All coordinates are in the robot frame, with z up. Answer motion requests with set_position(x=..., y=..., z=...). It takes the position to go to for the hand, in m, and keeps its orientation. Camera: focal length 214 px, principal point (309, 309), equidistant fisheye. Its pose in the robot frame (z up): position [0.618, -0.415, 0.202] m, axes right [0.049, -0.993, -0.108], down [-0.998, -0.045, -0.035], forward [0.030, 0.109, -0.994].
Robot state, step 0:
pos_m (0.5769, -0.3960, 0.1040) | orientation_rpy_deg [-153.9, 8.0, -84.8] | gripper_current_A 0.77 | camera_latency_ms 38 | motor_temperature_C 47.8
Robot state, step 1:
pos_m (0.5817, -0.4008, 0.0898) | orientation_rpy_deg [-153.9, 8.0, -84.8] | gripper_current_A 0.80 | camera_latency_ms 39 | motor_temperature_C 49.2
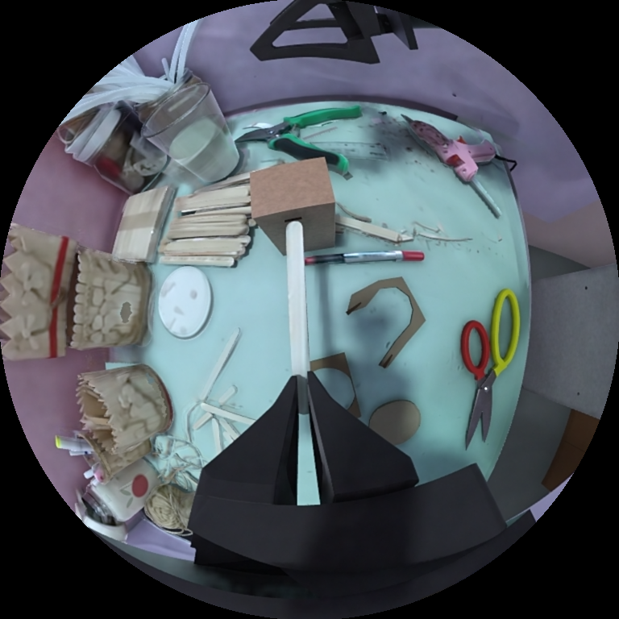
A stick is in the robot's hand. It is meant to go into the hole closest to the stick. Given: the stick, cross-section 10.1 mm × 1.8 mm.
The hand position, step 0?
(0.5769, -0.3960, 0.1040)
